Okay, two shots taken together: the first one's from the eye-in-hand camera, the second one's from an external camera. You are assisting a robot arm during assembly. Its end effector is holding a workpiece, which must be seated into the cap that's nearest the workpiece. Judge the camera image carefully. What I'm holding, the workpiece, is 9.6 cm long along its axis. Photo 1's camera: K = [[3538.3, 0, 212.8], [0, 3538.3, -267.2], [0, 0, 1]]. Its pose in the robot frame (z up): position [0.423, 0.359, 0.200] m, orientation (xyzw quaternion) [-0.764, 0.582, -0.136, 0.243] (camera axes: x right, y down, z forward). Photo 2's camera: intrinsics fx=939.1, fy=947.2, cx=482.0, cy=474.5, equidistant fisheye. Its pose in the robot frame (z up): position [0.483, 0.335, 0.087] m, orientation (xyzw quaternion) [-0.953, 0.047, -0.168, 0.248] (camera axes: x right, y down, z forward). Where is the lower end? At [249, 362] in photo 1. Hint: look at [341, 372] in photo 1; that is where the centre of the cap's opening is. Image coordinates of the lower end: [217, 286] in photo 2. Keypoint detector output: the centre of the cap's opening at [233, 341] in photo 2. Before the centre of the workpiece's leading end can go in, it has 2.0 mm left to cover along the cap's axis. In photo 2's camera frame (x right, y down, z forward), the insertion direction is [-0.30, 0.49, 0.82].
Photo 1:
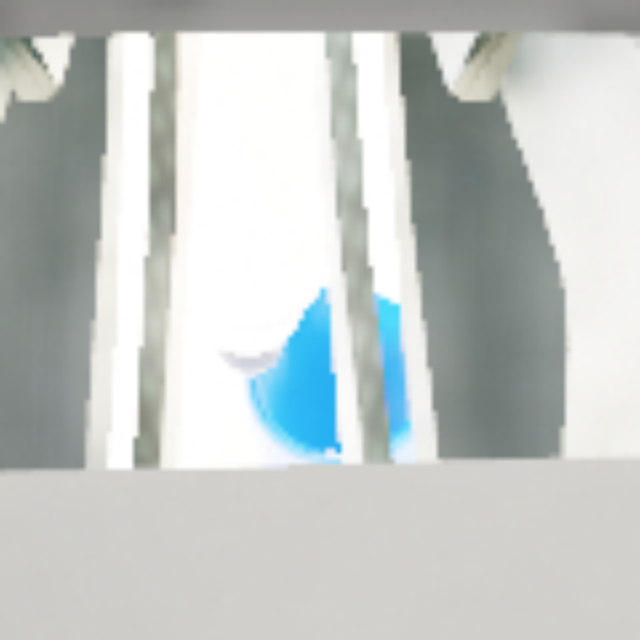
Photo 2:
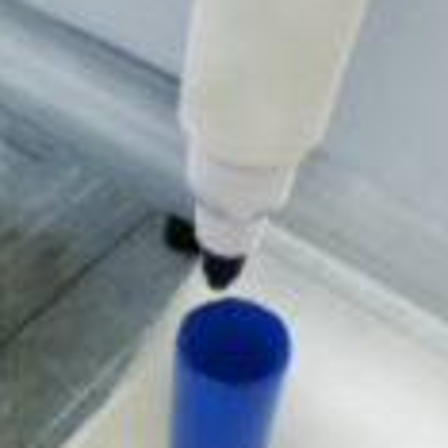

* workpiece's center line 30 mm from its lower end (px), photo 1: [243, 105]
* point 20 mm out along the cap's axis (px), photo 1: [323, 218]
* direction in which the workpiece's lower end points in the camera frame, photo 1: [0.02, 0.55, 0.84]
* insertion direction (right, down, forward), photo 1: [0.07, 0.53, 0.85]
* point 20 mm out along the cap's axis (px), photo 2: [259, 173]
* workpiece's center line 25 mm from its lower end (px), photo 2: [262, 68]
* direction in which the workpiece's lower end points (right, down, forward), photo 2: [-0.34, 0.45, 0.83]
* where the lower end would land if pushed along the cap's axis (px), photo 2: [216, 301]
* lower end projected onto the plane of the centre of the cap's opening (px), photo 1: [252, 376]
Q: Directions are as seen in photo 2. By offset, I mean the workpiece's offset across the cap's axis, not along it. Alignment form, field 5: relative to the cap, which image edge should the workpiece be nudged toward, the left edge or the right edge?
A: Right edge
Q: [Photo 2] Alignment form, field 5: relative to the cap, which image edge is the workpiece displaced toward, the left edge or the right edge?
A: Left edge
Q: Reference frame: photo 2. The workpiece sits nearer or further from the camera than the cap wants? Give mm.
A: Further, 4.4 mm.
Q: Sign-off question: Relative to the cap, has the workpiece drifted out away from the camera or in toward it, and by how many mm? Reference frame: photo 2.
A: Out away from the camera, 4.4 mm
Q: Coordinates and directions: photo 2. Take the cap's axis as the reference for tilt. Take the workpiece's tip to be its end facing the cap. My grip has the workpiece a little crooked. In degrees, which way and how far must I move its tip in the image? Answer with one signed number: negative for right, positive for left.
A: -2°
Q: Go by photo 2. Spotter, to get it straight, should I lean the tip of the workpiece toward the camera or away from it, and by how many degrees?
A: Toward the camera, 3°
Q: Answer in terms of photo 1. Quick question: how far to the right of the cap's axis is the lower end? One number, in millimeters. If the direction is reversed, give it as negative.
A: -4.8
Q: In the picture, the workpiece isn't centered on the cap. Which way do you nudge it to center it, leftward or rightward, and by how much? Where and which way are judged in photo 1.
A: Rightward, 4.8 mm
